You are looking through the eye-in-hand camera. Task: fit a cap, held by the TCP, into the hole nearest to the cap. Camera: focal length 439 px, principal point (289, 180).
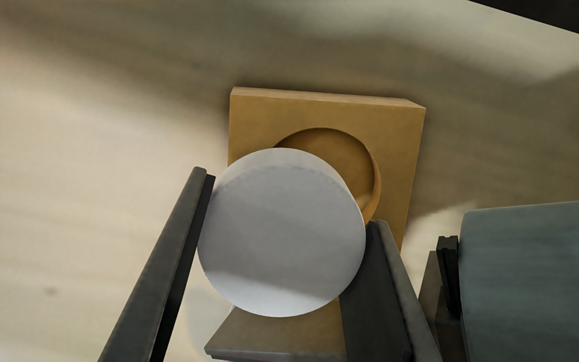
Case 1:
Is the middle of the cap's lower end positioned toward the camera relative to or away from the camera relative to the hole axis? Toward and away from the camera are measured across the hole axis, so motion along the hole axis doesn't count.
toward
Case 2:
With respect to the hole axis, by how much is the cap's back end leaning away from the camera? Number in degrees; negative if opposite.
0
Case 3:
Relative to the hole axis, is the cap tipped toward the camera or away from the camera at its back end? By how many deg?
0 degrees
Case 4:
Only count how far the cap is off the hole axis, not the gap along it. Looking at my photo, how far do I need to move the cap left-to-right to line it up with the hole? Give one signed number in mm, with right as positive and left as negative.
+17.2 mm
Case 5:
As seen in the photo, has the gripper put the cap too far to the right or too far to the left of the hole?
It has put it too far to the left.
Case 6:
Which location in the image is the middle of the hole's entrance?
(318, 190)
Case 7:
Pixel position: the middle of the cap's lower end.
(279, 220)
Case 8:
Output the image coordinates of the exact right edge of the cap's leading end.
(352, 202)
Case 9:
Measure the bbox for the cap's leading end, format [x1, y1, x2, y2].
[204, 148, 353, 285]
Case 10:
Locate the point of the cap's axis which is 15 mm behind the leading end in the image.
(281, 239)
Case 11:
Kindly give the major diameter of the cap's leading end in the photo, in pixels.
150 px
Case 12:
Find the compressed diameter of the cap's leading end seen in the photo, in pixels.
137 px
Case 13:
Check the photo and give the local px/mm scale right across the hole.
2.3
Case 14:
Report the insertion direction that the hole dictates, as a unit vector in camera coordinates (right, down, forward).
[-0.07, -0.32, 0.94]
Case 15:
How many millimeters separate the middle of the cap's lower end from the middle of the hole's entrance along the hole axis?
35.0 mm
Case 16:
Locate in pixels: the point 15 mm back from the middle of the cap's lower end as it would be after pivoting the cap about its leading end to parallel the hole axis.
(282, 239)
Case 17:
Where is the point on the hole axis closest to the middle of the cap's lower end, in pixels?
(331, 224)
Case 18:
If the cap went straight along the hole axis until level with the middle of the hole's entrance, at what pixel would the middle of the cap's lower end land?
(275, 187)
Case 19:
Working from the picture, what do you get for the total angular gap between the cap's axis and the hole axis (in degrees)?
0 degrees
